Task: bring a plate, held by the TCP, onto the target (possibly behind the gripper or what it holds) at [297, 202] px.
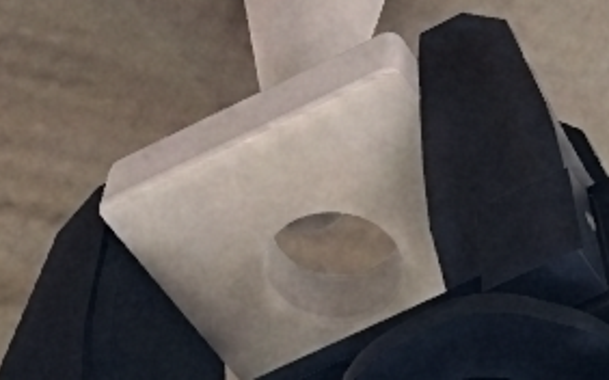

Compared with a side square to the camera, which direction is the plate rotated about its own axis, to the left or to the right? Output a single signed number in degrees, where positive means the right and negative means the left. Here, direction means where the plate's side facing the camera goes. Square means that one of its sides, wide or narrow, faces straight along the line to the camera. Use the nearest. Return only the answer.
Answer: -34
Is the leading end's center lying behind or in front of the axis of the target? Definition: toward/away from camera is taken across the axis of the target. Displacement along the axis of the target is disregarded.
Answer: behind
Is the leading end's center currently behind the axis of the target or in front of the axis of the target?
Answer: behind
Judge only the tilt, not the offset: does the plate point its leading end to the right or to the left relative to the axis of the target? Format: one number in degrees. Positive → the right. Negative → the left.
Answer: 1
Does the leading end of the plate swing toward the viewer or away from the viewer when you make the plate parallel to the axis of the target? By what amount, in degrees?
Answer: 0°
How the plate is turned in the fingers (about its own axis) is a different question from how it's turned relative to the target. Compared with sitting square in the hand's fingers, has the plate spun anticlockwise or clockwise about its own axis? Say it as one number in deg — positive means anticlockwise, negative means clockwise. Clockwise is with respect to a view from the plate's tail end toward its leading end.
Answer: -1
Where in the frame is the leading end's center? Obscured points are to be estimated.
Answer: (339, 218)
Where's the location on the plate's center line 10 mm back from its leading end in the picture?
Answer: (336, 268)
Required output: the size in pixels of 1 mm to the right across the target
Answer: 7.5
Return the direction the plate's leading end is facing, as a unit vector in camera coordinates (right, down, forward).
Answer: [0.04, -0.47, 0.88]
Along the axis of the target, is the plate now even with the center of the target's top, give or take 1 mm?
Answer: yes
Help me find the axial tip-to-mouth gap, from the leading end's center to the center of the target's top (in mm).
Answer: 1
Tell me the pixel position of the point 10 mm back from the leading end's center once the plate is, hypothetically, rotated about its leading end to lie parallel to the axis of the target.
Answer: (337, 269)
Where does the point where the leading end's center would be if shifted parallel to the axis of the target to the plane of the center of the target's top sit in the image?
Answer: (339, 214)
